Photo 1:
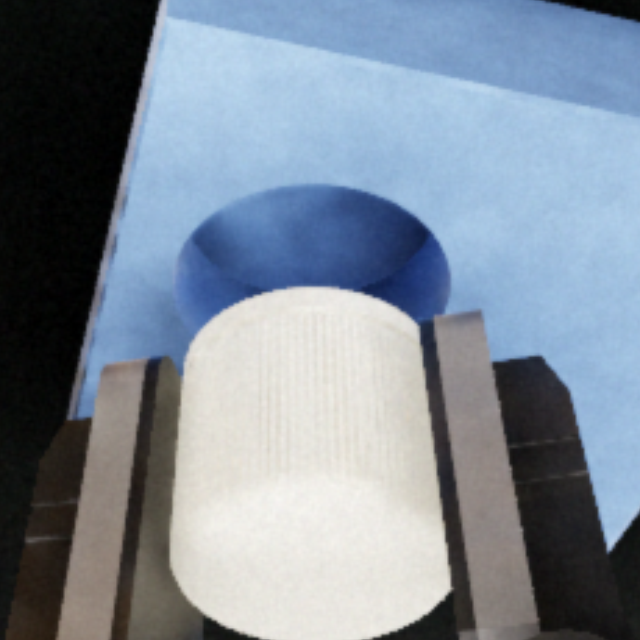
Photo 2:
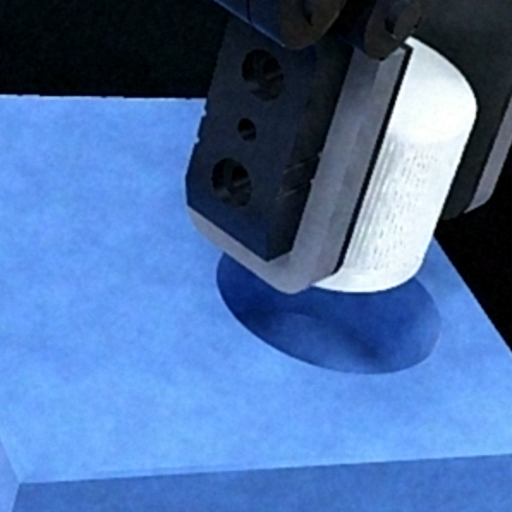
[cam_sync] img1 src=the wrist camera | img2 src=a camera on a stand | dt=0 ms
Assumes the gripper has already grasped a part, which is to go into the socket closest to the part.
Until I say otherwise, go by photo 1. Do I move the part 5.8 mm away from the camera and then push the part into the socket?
Not yet. That move goes the wrong way. Move the part 5.8 mm toward the camera. Then push it straight in.
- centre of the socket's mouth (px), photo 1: (311, 290)
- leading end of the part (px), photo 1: (311, 376)
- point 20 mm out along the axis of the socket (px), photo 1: (313, 427)
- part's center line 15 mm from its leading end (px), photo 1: (313, 486)
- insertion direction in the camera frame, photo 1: [0.02, -0.64, 0.77]
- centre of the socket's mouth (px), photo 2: (329, 298)
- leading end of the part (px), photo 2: (321, 227)
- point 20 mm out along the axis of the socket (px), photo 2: (371, 181)
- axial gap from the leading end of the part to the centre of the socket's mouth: 8.1 mm
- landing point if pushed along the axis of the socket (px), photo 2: (305, 273)
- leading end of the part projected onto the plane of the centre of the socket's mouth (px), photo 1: (310, 324)
